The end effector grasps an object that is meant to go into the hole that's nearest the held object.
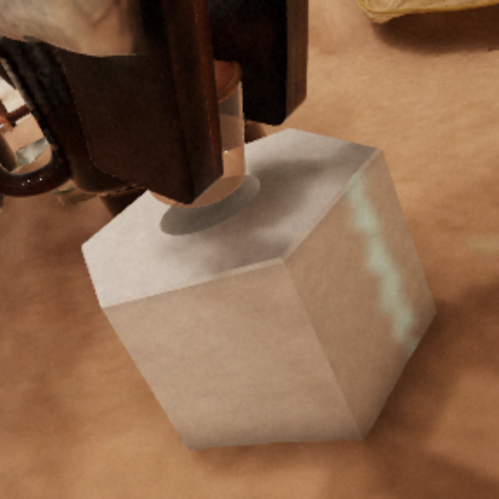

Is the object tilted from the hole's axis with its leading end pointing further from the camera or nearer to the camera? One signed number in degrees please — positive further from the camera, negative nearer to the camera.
+18
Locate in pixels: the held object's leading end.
[195, 177]
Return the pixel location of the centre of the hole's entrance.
[208, 203]
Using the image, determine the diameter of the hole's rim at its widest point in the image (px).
109
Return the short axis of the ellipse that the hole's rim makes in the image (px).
41
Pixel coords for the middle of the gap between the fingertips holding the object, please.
[197, 134]
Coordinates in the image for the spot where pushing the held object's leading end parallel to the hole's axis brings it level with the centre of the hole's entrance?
[208, 203]
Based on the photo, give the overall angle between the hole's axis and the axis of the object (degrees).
22
